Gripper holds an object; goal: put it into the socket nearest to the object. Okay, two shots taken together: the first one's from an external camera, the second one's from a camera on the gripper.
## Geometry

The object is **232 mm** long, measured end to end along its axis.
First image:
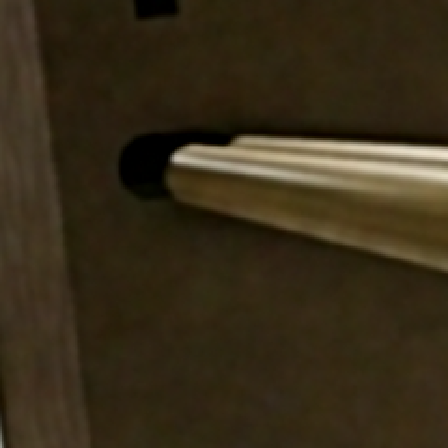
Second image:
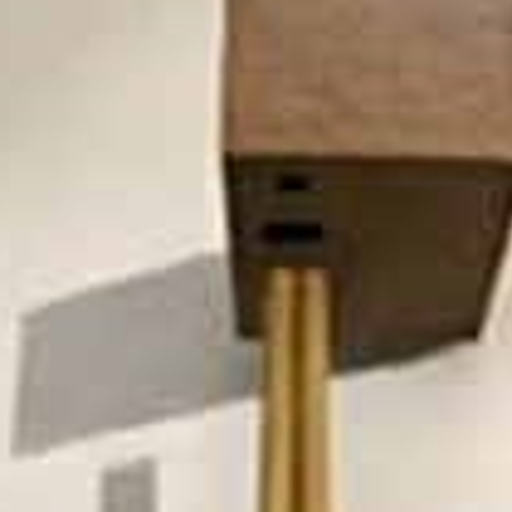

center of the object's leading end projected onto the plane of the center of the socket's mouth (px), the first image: (184, 167)
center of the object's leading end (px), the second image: (296, 274)
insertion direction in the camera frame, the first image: [-0.30, 0.04, 0.95]
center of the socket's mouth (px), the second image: (292, 232)
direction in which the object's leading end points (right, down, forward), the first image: [-0.30, 0.02, 0.95]
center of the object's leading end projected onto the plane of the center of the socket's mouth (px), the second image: (296, 234)
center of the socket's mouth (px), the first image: (177, 162)

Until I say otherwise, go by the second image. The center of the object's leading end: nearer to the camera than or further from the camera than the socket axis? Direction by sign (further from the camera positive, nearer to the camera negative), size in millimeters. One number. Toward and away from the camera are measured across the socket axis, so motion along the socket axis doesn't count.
0.6

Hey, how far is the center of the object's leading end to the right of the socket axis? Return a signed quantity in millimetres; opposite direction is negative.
0.7

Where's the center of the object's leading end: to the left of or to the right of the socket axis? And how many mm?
right, 0.7 mm
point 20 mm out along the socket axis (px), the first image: (257, 168)
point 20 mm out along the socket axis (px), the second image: (292, 329)

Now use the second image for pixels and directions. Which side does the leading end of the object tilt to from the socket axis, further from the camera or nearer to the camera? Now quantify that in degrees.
nearer, 1°
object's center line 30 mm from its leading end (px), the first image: (364, 191)
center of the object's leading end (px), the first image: (216, 170)
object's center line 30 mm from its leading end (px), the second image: (294, 429)
